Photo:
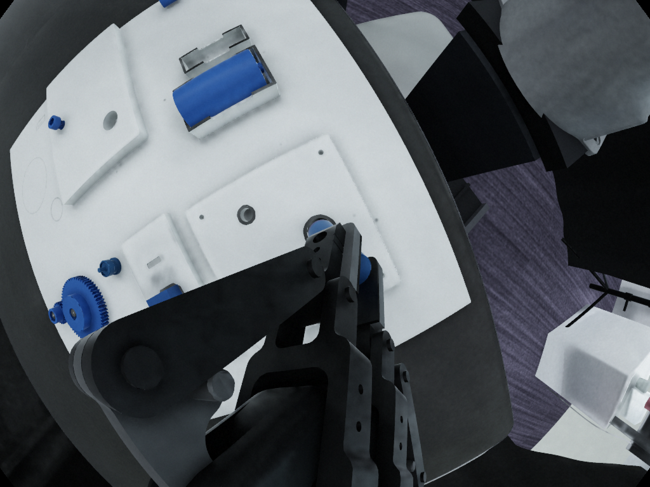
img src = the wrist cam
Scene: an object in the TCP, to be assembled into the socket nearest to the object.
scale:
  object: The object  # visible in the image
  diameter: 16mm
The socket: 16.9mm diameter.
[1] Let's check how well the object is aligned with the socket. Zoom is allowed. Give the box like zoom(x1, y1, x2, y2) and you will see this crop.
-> zoom(270, 190, 370, 290)
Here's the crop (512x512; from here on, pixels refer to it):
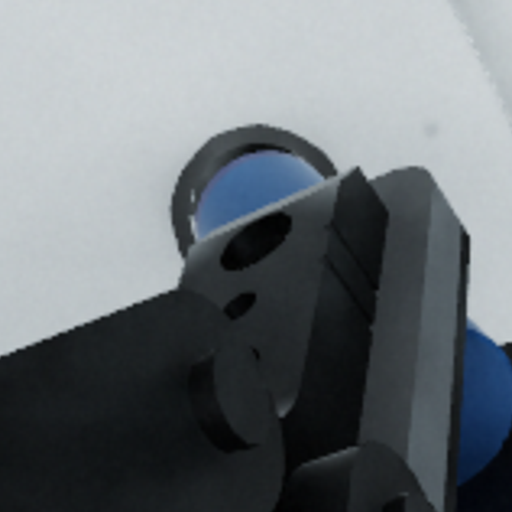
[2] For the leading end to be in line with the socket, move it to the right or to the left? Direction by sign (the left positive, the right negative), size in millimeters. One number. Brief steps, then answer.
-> Leading end at (262,217), socket at (258,212)
Gap along the axis ≈ 15.7 mm
Pushed straight in, it lands at (260,210)
Its miss has a component of 1.5 px to the right
Scale that way ≈ 8.02 px/mm
Offset = 1.5 / 8.02 = 0.2 mm
Answer: +0.2
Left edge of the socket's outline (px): (189,212)
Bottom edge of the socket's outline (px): (258,281)
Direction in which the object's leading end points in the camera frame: [-0.29, -0.36, 0.88]
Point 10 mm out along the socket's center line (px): (260,216)
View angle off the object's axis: 26°
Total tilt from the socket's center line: 23°
